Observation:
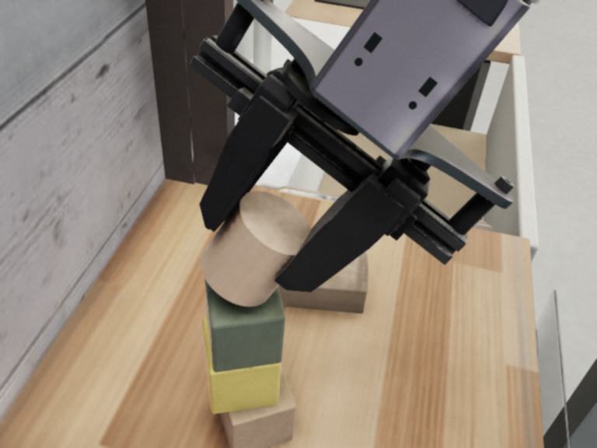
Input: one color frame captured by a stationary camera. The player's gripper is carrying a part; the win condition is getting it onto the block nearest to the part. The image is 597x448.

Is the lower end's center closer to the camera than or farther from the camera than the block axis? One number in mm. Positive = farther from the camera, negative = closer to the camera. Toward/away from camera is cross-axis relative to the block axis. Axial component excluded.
1.5

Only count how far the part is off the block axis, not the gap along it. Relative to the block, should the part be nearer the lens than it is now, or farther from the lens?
Nearer

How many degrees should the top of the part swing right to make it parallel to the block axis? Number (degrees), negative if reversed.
-29

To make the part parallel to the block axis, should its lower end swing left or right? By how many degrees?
right, 29°
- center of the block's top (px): (243, 292)
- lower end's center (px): (236, 274)
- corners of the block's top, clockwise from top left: (203, 268), (272, 261), (286, 317), (210, 326)
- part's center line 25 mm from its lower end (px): (271, 228)
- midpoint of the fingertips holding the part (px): (260, 243)
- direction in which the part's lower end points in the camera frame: [-0.53, 0.65, 0.54]
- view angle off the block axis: 42°
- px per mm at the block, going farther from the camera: 2.1
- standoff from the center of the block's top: 8.0 mm
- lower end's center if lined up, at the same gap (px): (243, 276)
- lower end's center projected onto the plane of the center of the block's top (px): (236, 289)
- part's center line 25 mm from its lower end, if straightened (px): (235, 221)
